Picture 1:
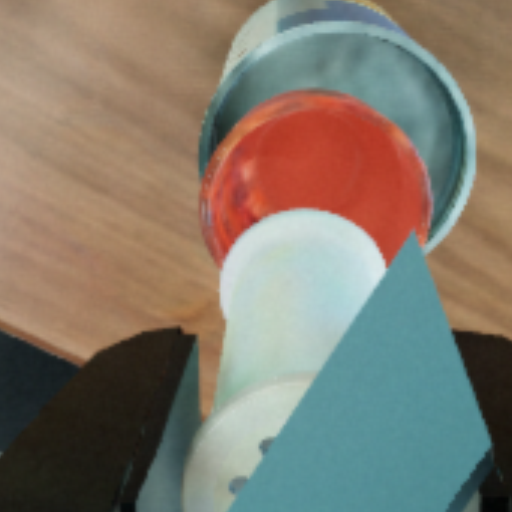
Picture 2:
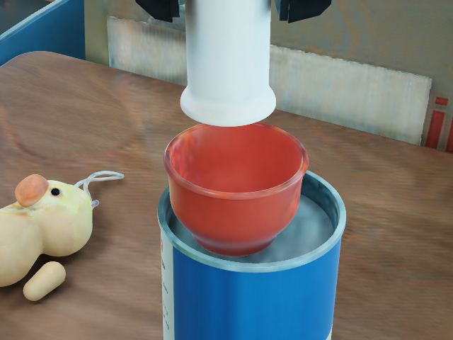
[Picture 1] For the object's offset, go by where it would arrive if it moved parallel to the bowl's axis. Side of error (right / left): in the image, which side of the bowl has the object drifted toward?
Left
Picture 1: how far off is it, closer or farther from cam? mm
farther, 5 mm
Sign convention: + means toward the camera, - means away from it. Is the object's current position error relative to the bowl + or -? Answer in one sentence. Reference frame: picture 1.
The error is -.
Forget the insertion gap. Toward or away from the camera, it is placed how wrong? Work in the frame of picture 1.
Too far away from the camera
